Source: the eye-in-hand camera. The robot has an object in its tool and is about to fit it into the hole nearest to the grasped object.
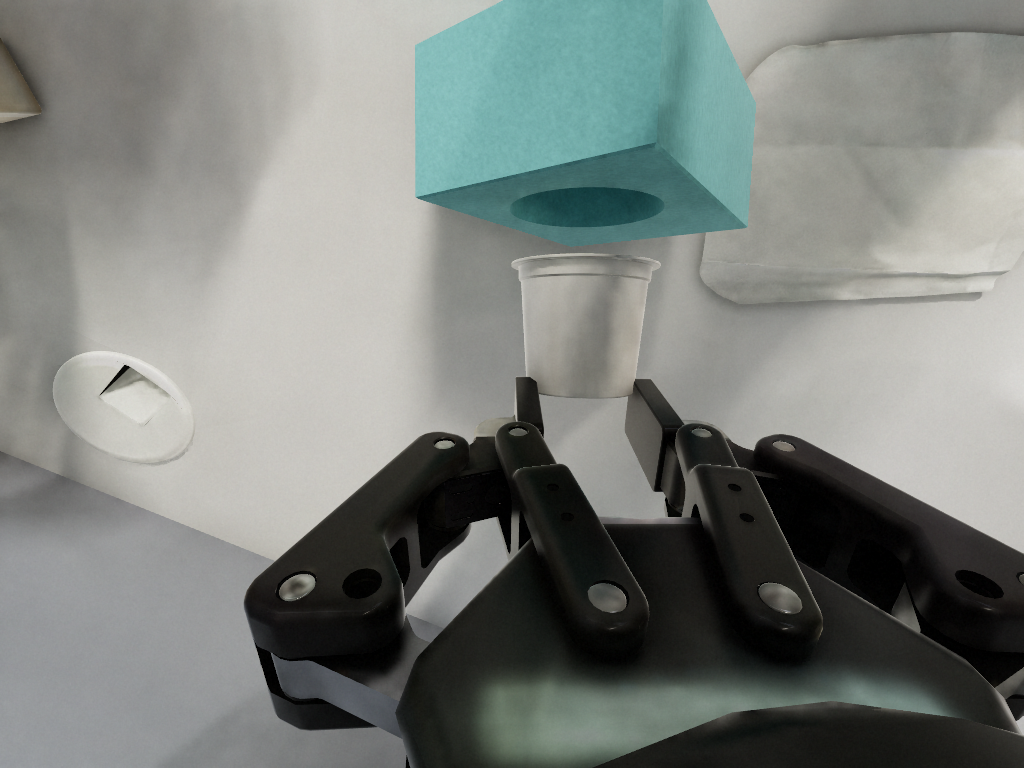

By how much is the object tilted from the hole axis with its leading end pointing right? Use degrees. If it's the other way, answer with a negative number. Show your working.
Leading end at (584, 264)
30 mm back along its center line: (580, 352)
If it were straight, that would be at (581, 352)
The difference has a component of 0.5 px left
At about 2.87 px/mm, that's 0.5 / 2.87 = 0.2 mm
Its tail end leans asin(0.2 / 30) = 0° that way
Final answer: 0
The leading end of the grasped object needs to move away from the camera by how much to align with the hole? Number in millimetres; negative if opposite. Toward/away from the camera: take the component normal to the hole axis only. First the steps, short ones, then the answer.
Leading end at (584, 264), hole at (585, 210)
Gap along the axis ≈ 19.9 mm
Pushed straight in, it lands at (586, 205)
Its miss has a component of 5.2 px towards the camera
Scale that way ≈ 0.76 px/mm
Offset = 5.2 / 0.76 = 6.8 mm
Final answer: 6.8
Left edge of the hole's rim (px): (510, 211)
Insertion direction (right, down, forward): [0.02, -0.99, -0.11]
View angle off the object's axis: 82°
